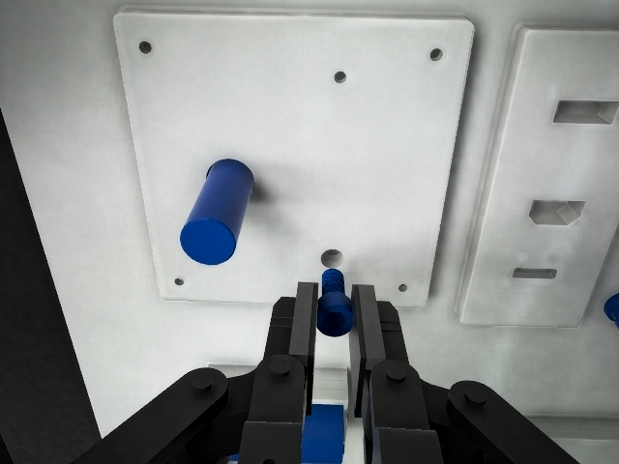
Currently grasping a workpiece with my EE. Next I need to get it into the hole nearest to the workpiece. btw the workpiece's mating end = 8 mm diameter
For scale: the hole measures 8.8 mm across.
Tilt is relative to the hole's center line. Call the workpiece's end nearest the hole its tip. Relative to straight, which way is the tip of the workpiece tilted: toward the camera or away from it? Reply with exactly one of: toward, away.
away
